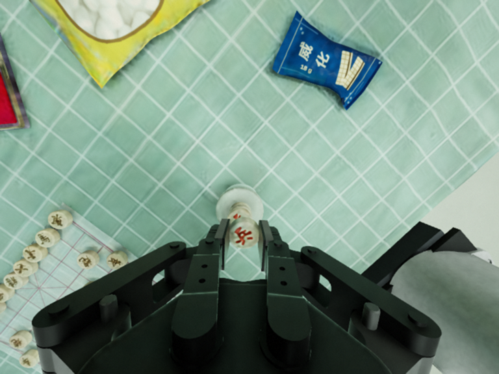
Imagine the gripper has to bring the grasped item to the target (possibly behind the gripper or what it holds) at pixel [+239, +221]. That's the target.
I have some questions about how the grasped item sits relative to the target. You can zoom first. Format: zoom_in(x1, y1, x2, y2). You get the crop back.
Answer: zoom_in(190, 170, 290, 270)
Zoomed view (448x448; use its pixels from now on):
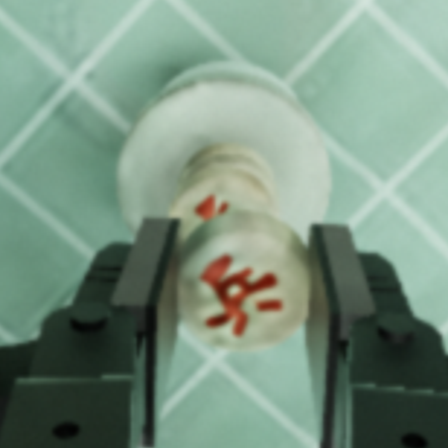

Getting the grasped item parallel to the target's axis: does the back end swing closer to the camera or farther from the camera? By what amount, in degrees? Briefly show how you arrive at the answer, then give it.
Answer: If it were straight, the grasped item would be seen about 23° from end-on
It's seen about 33° from end-on
Its back end leans 33 - 23 = 10° farther from the camera, so its leading end points closer to the camera
Final answer: 10° closer

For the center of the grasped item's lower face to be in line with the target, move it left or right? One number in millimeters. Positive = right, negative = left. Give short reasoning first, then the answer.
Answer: Leading end at (243, 266), target at (222, 231)
Gap along the axis ≈ 30.0 mm
Pushed straight on, it lands at (244, 210)
Its miss has a component of 20.8 px right
Scale that way ≈ 4.51 px/mm
Offset = 20.8 / 4.51 = 4.6 mm
Final answer: -4.6

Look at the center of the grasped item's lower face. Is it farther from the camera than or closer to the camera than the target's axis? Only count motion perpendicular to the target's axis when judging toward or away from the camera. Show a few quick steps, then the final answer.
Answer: Leading end at (243, 266), target at (222, 231)
Gap along the axis ≈ 30.0 mm
Pushed straight on, it lands at (244, 210)
Its miss has a component of 21.5 px closer to the camera
Scale that way ≈ 4.28 px/mm
Offset = 21.5 / 4.28 = 5.0 mm
Final answer: closer

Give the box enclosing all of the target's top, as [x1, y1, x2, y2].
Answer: [167, 178, 278, 283]

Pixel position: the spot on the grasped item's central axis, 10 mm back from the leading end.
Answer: (243, 297)

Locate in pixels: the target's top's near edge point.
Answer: (224, 177)

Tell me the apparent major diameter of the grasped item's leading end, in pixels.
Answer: 134

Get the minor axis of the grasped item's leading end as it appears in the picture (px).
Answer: 114

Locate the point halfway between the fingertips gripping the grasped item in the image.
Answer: (243, 287)

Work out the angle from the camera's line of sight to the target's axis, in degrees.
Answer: 21
